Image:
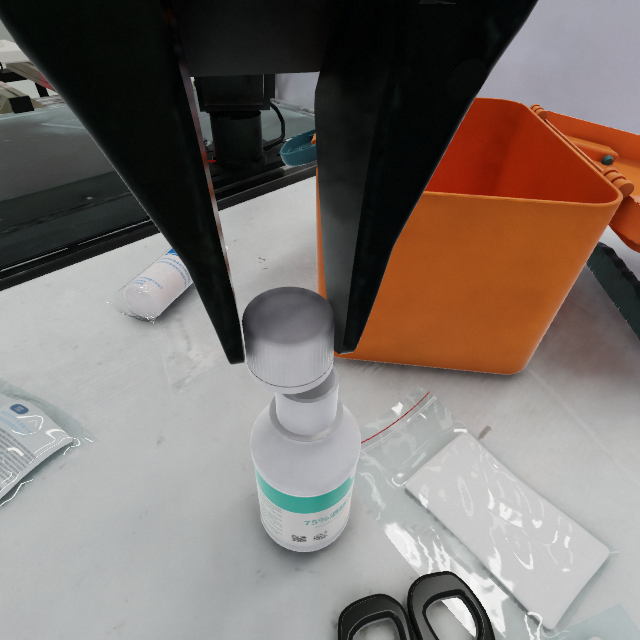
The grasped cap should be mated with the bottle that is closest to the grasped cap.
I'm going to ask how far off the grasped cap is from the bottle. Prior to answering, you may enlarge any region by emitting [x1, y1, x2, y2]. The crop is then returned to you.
[210, 270, 400, 460]
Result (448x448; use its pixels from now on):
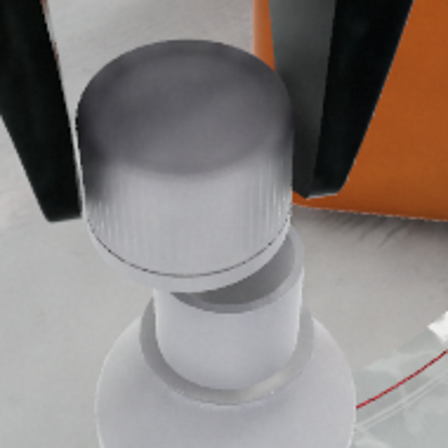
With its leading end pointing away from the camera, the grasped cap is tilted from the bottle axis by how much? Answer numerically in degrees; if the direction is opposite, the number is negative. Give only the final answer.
3.3
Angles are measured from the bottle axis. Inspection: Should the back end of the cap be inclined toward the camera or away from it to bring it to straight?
The back end should be inclined 3.3° away from the camera.
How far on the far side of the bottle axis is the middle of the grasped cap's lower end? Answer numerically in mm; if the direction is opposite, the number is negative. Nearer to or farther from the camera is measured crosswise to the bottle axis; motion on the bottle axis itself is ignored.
-3
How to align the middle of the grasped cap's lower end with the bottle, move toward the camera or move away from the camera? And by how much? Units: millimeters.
away, 3 mm
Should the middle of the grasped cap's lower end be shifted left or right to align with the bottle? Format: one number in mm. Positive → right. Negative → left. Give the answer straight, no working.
6
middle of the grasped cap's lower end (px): (189, 210)
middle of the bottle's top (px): (228, 252)
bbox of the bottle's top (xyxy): [152, 198, 303, 313]
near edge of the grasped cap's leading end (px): (187, 293)
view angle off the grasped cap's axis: 40.8 degrees
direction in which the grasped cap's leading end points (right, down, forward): [-0.02, 0.72, 0.69]
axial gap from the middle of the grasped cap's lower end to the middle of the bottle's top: 12 mm
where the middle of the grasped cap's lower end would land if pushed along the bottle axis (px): (190, 269)
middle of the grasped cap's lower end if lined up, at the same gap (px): (229, 193)
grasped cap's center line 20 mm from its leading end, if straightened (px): (186, 98)
